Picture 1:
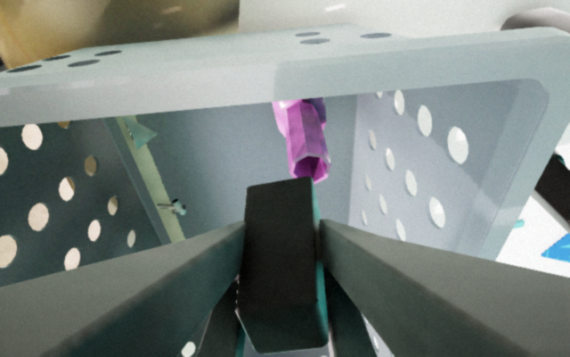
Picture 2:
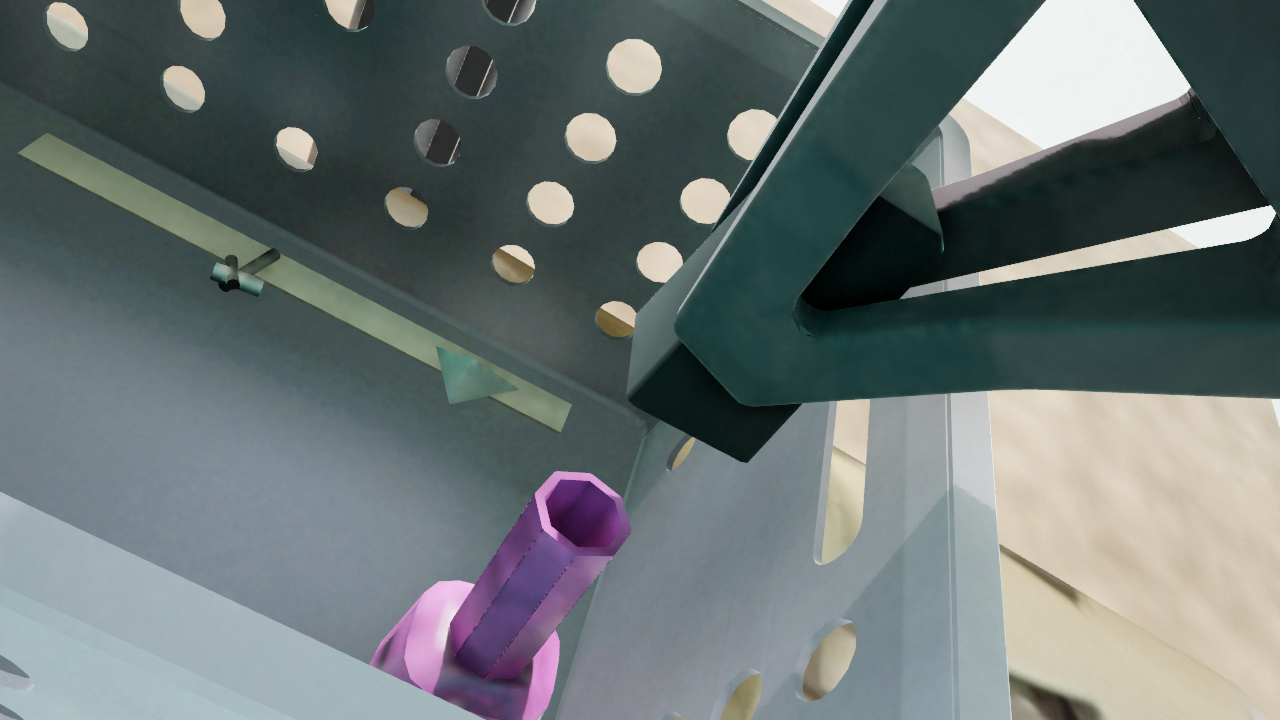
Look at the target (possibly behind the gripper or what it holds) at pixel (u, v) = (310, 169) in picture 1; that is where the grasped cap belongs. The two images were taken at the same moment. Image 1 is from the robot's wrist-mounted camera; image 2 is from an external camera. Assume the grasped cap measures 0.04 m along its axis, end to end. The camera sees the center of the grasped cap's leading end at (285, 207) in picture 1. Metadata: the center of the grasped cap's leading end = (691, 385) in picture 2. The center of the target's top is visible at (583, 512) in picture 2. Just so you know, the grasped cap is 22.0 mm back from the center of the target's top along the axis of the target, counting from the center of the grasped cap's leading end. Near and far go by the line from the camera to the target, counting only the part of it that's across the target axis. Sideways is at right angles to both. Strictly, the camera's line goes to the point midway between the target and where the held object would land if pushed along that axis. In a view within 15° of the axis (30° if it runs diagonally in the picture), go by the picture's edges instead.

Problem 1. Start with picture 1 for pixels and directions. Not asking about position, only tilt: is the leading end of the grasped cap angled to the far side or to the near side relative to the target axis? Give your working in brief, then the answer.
If it were straight, the grasped cap would be seen about 45° from end-on
It's seen about 39° from end-on
Its back end leans 45 - 39 = 6° to the near side, so its leading end points to the far side
Final answer: far side
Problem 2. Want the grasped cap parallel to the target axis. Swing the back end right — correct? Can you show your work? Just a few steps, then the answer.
Leading end at (285, 207)
30 mm back along its center line: (284, 290)
If it were straight, that would be at (292, 299)
The difference has a component of 6.1 px left
At about 4.36 px/mm, that's 6.1 / 4.36 = 1.4 mm
Its back end leans asin(1.4 / 30) = 3° that way, so its leading end points right
Final answer: yes
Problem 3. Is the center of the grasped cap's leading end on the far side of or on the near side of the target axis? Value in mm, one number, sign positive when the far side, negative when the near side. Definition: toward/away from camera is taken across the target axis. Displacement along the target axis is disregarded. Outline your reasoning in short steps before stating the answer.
Picture 1: leading end at (285, 207), target at (310, 169)
Picture 2: leading end at (691, 385), target at (583, 512)
Let g be the gap along the axis, d the offset away from picture 1's camera, and s the offset to the right in picture 1
s ≈ -9.6 mm
In picture 1 it looks 9.9 mm out along the axis: 0.63 g + 0.78 d + 0.05 s = 9.9
In picture 2 it looks 22.6 mm out along the axis: 0.68 g - 0.19 d - 0.71 s = 22.6
Solving: g = 22.0 mm, d = -4.4 mm
Final answer: -4.4
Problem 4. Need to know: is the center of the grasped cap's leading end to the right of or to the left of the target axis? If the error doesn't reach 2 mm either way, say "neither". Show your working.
Leading end at (285, 207), target at (310, 169)
Gap along the axis ≈ 22.0 mm
Pushed straight on, it lands at (282, 163)
Its miss has a component of 27.2 px left
Scale that way ≈ 2.83 px/mm
Offset = 27.2 / 2.83 = 9.6 mm
Final answer: left
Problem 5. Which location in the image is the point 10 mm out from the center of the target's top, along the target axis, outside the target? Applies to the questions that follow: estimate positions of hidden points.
(313, 188)
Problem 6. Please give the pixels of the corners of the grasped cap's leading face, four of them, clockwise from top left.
(245, 186), (312, 175), (322, 226), (261, 236)
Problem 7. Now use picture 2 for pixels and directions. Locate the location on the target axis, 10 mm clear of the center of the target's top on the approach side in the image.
(613, 472)
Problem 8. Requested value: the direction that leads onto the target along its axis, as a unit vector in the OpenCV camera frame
[-0.43, 0.65, 0.63]
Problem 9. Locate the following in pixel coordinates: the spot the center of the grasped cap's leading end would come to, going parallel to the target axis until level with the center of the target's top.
(623, 477)
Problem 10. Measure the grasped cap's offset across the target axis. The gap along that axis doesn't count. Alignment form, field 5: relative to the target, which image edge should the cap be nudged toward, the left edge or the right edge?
Left edge
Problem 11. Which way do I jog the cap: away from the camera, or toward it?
toward
